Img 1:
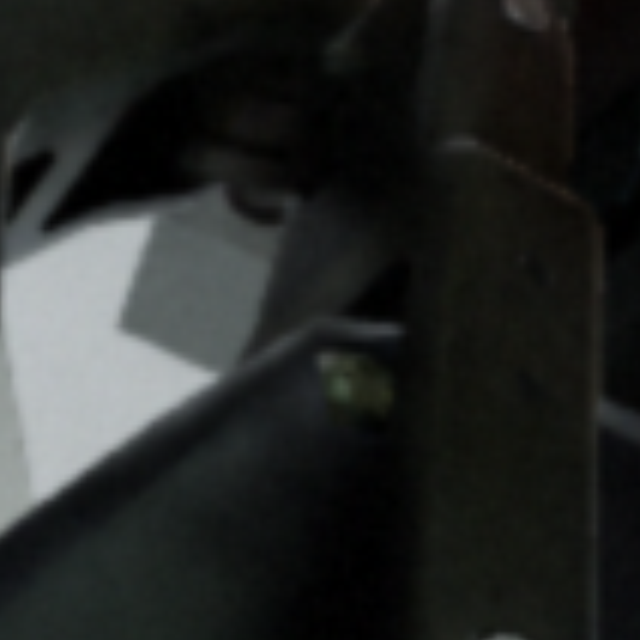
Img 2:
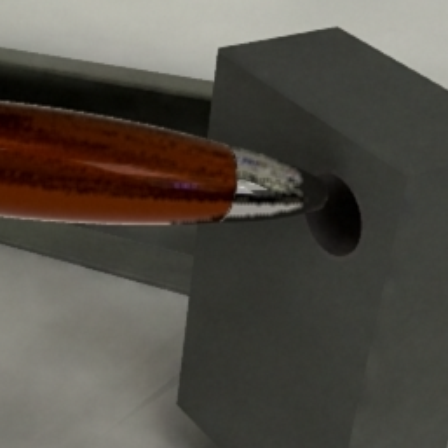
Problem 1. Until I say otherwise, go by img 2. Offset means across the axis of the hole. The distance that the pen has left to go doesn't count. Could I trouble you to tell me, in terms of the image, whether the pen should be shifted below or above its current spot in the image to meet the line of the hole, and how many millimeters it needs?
Below, 3 mm
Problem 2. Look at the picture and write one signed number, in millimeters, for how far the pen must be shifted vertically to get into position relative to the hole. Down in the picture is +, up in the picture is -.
+3 mm
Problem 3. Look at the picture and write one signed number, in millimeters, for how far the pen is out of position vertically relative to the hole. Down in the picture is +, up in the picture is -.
-3 mm
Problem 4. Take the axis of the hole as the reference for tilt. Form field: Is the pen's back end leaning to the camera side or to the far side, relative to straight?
The back end leans 6° to the far side.
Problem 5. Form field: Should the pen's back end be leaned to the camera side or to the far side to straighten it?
The back end should be leaned 6° to the camera side.
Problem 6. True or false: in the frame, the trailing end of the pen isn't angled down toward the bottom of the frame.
True
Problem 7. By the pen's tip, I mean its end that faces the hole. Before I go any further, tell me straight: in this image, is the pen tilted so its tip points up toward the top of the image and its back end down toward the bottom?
No
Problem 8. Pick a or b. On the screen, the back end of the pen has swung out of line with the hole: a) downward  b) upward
b
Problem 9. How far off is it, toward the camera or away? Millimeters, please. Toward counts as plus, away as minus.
+3 mm
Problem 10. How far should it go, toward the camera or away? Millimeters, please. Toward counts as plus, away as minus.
-3 mm
